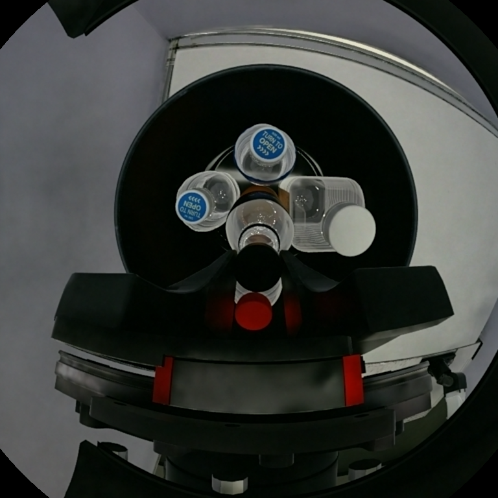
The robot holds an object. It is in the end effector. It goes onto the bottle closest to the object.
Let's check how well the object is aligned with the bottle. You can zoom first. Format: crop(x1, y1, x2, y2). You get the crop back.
crop(210, 200, 310, 300)
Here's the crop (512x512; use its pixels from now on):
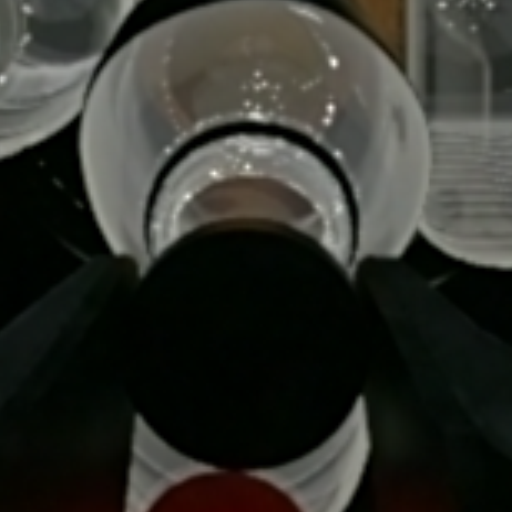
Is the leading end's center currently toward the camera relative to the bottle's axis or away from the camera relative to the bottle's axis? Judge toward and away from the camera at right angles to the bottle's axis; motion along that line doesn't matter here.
away
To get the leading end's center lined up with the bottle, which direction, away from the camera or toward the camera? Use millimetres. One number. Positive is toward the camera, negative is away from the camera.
+8
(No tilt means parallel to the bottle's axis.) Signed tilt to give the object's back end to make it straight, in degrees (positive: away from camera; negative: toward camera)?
+9.5°
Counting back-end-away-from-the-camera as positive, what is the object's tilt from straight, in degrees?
-9.5 degrees
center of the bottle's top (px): [249, 254]
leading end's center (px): [246, 334]
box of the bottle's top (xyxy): [155, 162, 343, 341]
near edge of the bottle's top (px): [254, 162]
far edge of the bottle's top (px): [243, 341]
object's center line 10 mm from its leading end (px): [244, 353]
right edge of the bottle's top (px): [343, 259]
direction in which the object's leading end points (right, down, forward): [0.06, -0.15, 0.99]
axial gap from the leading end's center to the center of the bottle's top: 9 mm
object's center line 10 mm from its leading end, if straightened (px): [244, 366]
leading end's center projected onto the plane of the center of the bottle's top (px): [247, 307]
